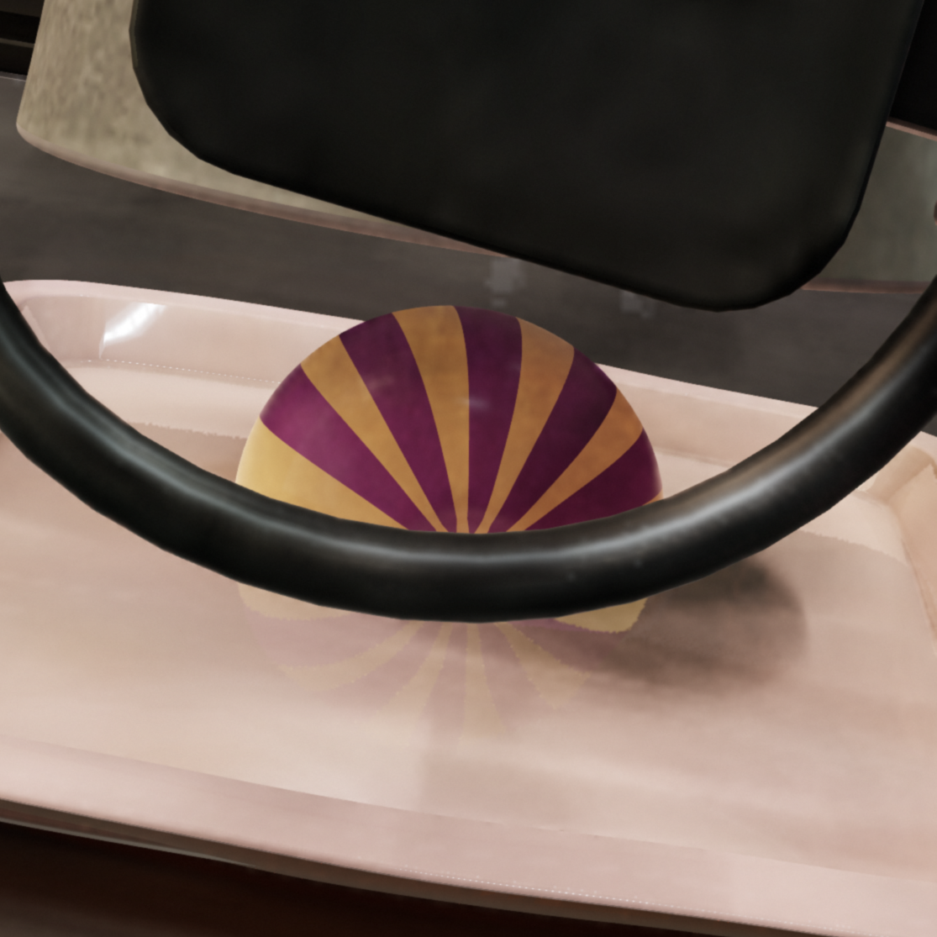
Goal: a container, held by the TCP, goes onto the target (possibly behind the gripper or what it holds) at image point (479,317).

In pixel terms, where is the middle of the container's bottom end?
(499, 207)
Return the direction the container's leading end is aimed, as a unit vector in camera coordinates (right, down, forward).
[-0.15, 0.97, 0.18]
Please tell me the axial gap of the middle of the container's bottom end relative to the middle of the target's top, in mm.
15.8
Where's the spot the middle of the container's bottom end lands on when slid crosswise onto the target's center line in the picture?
(498, 198)
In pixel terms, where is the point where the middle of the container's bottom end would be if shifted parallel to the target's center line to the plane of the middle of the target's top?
(479, 327)
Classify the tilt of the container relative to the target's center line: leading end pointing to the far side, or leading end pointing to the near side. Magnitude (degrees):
5 degrees to the near side
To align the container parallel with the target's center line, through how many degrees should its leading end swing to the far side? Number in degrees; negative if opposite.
5
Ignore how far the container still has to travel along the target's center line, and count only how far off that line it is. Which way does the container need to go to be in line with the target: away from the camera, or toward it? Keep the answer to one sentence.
It needs to go away from the camera.
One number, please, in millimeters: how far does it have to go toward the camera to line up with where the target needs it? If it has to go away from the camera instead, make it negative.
-6.0 mm
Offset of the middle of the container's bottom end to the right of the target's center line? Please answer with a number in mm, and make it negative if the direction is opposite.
0.3
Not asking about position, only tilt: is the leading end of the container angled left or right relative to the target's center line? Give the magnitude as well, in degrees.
0 degrees
